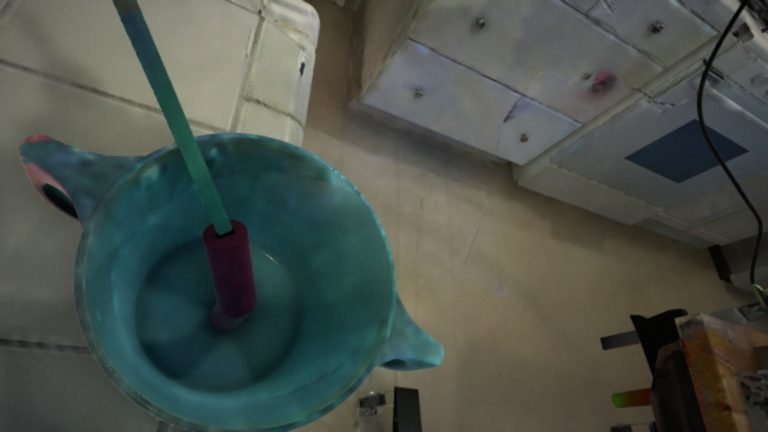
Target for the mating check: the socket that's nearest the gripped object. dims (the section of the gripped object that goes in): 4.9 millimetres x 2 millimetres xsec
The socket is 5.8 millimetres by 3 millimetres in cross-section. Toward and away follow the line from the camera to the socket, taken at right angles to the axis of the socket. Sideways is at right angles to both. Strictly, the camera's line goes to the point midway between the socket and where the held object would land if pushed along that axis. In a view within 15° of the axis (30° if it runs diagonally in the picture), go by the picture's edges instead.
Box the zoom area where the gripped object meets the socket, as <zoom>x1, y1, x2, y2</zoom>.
<zoom>170, 160, 270, 260</zoom>
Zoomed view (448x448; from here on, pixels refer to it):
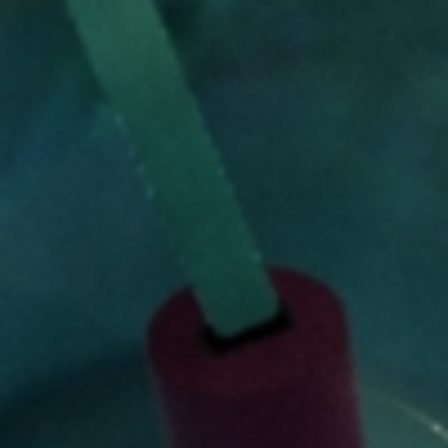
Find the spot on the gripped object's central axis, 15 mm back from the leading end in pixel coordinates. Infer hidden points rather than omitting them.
(173, 149)
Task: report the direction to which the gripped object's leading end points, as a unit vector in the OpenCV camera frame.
[0.12, 0.80, 0.58]
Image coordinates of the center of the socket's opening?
(247, 328)
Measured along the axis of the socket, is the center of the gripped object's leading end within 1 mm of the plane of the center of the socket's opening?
Yes
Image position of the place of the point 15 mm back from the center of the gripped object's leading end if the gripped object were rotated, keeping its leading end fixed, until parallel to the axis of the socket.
(218, 159)
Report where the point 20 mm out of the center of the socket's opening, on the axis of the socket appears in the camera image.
(206, 105)
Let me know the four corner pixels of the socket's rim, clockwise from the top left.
(199, 330), (278, 302), (294, 326), (215, 355)
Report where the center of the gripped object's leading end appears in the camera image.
(248, 322)
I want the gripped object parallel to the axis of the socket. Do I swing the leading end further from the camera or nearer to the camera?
Further
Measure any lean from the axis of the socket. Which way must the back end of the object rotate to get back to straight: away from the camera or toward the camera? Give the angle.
Toward the camera, 9°
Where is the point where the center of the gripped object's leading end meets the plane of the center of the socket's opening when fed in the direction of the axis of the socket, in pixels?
(249, 329)
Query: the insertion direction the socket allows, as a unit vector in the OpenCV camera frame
[-0.11, 0.76, 0.64]
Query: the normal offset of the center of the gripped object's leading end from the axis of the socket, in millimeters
0.2 mm
